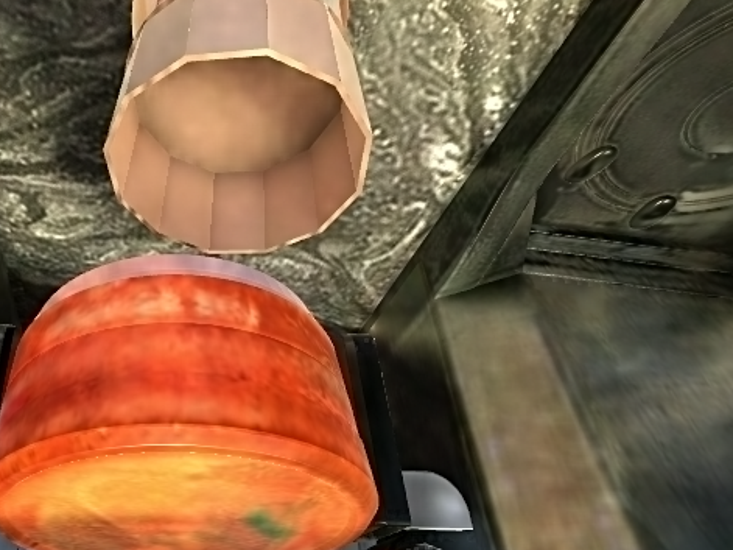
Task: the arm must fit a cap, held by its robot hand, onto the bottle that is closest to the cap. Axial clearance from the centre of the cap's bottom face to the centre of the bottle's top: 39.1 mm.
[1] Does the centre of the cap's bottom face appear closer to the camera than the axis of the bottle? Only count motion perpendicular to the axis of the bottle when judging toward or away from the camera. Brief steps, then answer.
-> Leading end at [173, 352], bottle at [232, 170]
Gap along the axis ≈ 39.1 mm
Pushed straight on, it lands at [186, 230]
Its miss has a component of 63.0 px farther from the camera
Scale that way ≈ 2.71 px/mm
Offset = 63.0 / 2.71 = 23.2 mm
=> No
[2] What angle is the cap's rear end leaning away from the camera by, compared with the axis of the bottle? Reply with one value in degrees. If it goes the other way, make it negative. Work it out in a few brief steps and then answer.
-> Leading end at [173, 352]
30 mm back along its center line: [174, 482]
If it were straight, that would be at [159, 485]
The difference has a component of 3.6 px closer to the camera
At about 1.57 px/mm, that's 3.6 / 1.57 = 2.3 mm
Its rear end leans asin(2.3 / 30) = 4° that way, so its leading end points farther from the camera
=> -4
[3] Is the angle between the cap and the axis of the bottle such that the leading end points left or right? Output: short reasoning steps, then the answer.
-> Leading end at [173, 352]
30 mm back along its center line: [174, 482]
If it were straight, that would be at [159, 485]
The difference has a component of 15.0 px right
At about 5.09 px/mm, that's 15.0 / 5.09 = 2.9 mm
Its rear end leans asin(2.9 / 30) = 6° that way, so its leading end points left
=> Left
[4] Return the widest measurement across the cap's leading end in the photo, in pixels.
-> 285 px
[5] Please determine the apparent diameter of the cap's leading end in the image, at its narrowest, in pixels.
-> 166 px
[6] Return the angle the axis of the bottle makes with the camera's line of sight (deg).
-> 41°
